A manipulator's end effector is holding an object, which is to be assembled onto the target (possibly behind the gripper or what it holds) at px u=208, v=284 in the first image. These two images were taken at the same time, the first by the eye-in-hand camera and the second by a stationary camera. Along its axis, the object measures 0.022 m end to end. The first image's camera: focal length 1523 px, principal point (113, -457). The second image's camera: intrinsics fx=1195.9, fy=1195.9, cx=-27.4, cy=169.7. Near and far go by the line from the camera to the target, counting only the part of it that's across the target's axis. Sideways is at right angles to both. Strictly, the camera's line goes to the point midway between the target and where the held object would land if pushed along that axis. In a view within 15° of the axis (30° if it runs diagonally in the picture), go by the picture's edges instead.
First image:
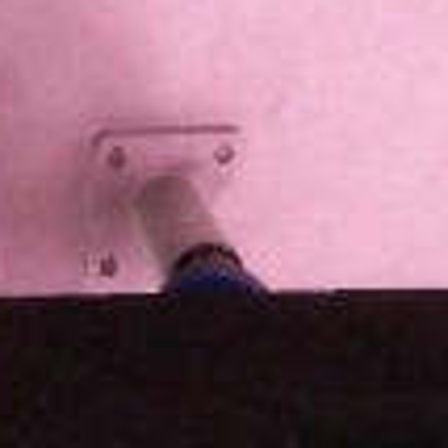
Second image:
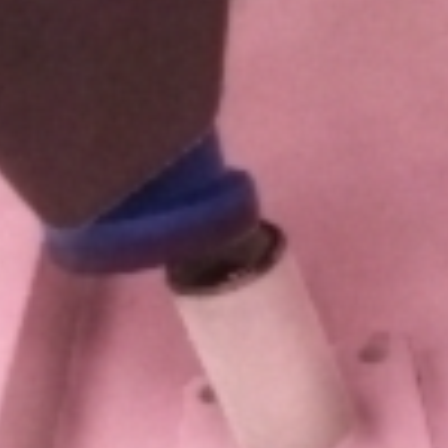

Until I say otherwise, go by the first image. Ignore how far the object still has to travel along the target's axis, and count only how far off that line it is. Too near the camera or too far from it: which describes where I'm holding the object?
Too far from it.
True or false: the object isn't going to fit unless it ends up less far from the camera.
True
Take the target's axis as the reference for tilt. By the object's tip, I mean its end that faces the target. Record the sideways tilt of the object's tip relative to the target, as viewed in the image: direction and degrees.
Right, 10°
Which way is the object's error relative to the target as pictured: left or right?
Left
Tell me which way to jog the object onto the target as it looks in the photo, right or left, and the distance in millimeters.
Right, 1.8 millimeters
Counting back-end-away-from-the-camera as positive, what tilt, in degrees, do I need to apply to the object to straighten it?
15 degrees
